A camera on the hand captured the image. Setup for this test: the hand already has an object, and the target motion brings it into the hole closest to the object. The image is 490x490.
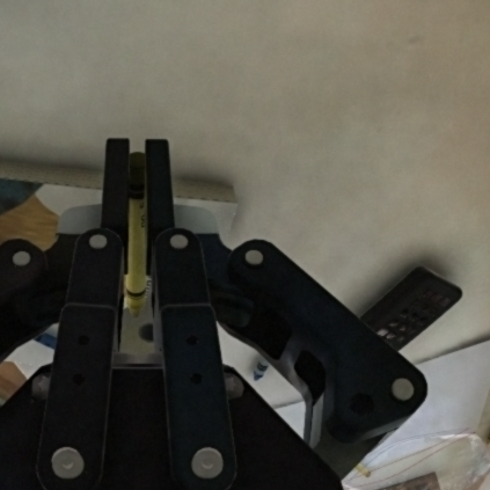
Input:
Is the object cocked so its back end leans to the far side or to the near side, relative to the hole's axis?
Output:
Near side
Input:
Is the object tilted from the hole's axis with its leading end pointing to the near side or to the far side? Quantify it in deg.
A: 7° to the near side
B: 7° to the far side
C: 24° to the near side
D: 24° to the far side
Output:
B
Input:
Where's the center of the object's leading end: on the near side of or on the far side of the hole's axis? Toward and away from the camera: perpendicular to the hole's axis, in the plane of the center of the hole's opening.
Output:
Far side
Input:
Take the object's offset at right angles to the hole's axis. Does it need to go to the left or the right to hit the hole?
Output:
right
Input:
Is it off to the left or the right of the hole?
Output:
left
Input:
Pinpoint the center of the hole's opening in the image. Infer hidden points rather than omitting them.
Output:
(151, 332)
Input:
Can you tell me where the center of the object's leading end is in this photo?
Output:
(135, 315)
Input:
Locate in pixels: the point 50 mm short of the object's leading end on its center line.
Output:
(136, 243)
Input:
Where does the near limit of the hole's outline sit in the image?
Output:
(150, 340)
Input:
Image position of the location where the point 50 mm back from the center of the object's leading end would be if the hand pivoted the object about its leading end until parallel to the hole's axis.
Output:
(137, 230)
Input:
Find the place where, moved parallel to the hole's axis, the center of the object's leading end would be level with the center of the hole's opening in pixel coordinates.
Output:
(135, 319)
